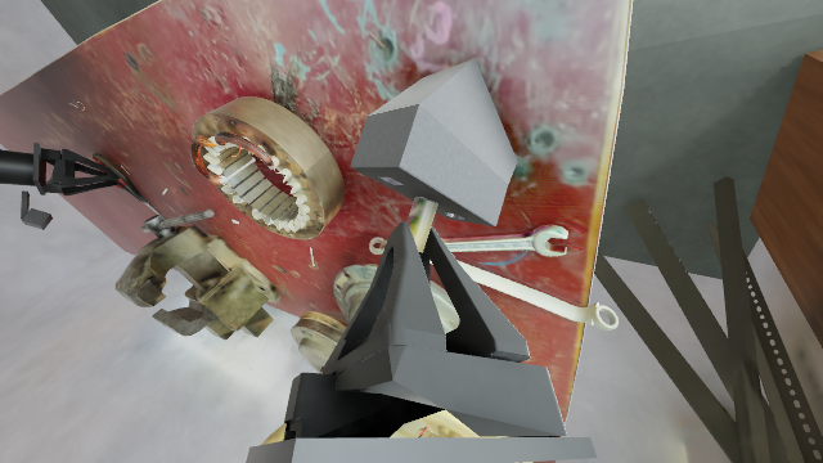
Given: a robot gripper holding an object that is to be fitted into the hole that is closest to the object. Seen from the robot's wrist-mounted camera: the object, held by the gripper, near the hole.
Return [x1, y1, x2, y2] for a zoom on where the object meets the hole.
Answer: [350, 140, 480, 270]
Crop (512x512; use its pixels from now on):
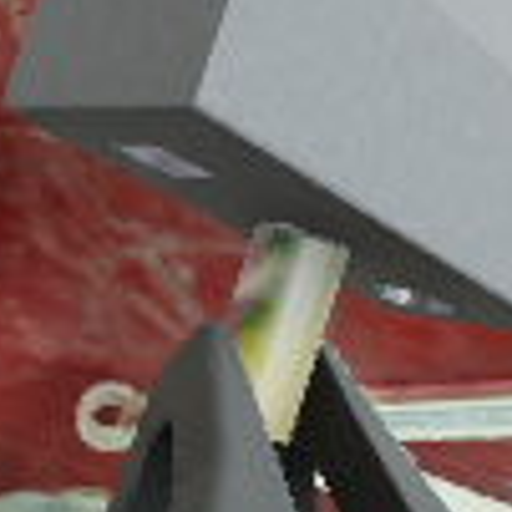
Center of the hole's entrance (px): (303, 239)
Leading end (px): (301, 243)
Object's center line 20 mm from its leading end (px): (257, 380)
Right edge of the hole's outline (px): (349, 253)
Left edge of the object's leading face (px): (255, 228)
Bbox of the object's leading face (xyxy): [256, 226, 346, 258]
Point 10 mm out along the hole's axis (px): (282, 304)
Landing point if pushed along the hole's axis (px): (305, 227)
